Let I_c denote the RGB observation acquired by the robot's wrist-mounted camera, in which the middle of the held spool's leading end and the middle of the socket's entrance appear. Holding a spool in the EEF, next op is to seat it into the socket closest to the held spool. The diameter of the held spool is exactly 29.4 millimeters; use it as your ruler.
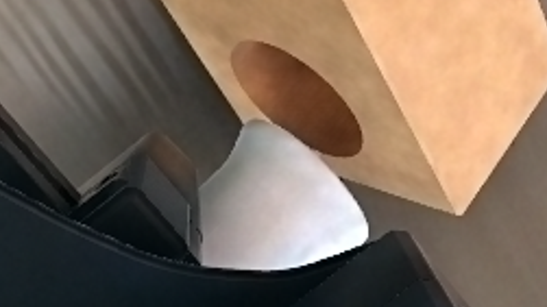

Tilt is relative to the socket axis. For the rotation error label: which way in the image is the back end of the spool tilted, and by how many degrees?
Left, 6°

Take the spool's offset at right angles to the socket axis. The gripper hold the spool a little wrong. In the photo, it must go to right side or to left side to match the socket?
Left side

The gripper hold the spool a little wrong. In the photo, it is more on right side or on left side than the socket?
Right side

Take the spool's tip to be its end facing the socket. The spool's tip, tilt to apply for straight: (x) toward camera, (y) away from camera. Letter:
y
